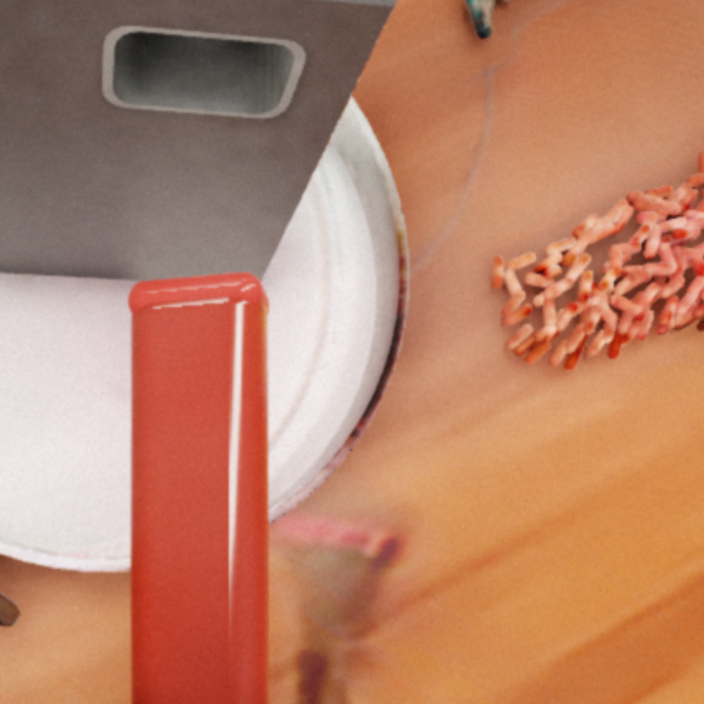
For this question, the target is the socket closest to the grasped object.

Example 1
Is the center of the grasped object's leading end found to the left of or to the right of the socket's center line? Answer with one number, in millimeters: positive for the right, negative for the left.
-0.1
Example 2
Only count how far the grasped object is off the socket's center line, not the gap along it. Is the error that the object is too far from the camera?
Yes
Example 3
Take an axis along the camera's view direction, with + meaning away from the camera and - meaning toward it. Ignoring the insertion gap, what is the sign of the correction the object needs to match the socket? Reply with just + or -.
-
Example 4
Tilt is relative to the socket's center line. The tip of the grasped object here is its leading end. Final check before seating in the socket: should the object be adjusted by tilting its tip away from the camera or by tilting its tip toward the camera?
It should be adjusted by tilting its tip 2° away from the camera.
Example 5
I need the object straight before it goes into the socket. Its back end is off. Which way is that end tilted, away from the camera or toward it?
Away from the camera.
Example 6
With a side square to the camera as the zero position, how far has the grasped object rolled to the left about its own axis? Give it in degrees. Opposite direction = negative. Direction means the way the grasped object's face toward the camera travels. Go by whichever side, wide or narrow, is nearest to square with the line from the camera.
14
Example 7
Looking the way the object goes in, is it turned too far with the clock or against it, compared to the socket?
Against it
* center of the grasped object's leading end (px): (199, 284)
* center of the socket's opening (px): (201, 75)
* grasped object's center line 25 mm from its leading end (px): (199, 477)
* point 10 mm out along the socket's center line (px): (200, 152)
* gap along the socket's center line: 25.1 mm
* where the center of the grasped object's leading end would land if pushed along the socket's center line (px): (200, 98)
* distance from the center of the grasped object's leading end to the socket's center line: 4.7 mm
